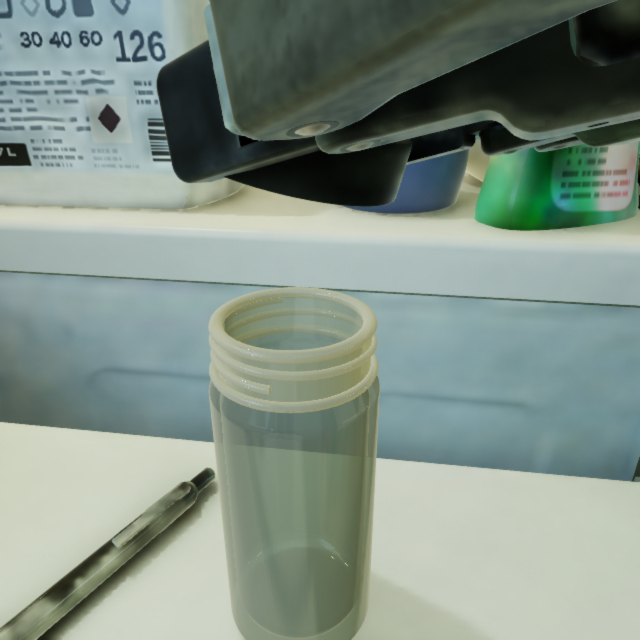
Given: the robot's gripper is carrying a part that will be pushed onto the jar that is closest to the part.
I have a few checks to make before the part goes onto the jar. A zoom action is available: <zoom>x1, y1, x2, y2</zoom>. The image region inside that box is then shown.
<zoom>130, 110, 470, 450</zoom>
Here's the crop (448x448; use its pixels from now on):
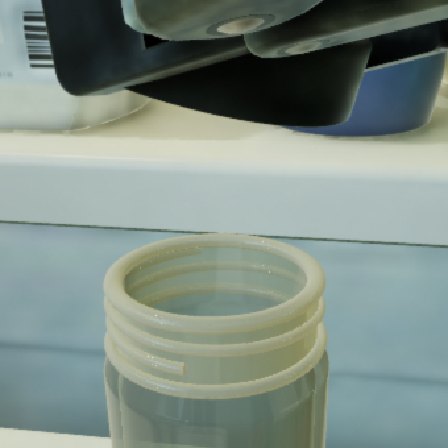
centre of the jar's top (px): (215, 269)
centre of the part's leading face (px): (209, 77)
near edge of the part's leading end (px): (208, 115)
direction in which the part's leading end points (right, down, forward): [-0.24, 0.87, 0.44]
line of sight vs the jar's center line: 66°
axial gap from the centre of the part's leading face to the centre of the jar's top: 37 mm
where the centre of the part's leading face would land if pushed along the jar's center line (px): (215, 269)
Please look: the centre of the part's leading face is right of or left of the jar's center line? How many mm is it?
0 mm
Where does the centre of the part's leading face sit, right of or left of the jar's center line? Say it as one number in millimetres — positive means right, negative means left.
0
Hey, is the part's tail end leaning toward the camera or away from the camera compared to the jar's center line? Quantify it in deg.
3° toward
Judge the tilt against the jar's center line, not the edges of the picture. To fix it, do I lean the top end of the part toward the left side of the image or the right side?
Left side
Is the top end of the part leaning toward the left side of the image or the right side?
Right side
